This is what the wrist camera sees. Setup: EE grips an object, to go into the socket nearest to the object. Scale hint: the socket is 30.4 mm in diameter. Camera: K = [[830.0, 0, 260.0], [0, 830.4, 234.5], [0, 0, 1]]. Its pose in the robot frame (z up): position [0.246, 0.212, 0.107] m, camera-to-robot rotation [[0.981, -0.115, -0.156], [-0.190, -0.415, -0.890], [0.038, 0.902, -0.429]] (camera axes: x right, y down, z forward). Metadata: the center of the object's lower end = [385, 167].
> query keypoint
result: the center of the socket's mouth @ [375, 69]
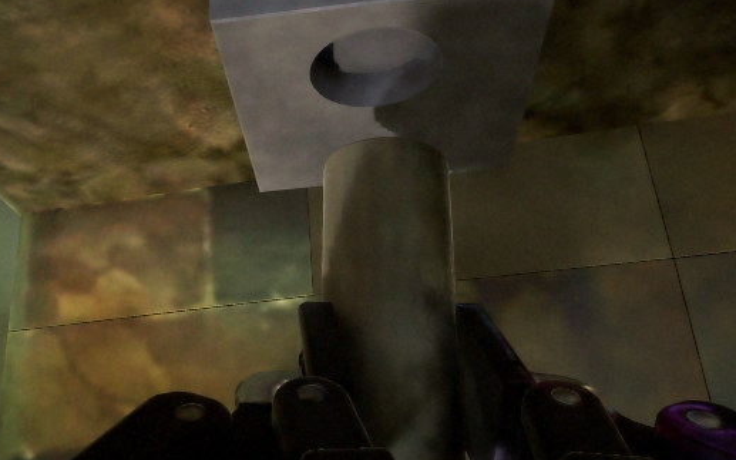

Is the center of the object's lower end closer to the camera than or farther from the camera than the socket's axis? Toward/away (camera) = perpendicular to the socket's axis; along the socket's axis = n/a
farther
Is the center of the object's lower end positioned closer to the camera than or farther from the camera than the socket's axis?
farther
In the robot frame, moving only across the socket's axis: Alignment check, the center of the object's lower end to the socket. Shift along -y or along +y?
+y
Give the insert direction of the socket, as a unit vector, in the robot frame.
[0.00, 0.00, -1.00]
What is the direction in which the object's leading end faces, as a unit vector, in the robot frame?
[0.08, -0.01, -1.00]
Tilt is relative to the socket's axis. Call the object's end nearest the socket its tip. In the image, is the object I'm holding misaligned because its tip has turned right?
Yes
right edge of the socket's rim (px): [442, 59]
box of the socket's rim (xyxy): [309, 27, 442, 106]
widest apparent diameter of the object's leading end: 124 px
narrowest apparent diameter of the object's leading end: 61 px
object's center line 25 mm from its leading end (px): [387, 269]
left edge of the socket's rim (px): [310, 79]
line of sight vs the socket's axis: 54°
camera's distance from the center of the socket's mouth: 19.6 cm
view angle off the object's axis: 60°
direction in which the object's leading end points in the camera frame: [0.05, -0.90, 0.42]
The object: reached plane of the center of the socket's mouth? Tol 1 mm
no
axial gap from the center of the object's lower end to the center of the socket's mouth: 22.4 mm
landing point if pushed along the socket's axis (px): [375, 84]
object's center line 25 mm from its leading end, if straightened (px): [397, 269]
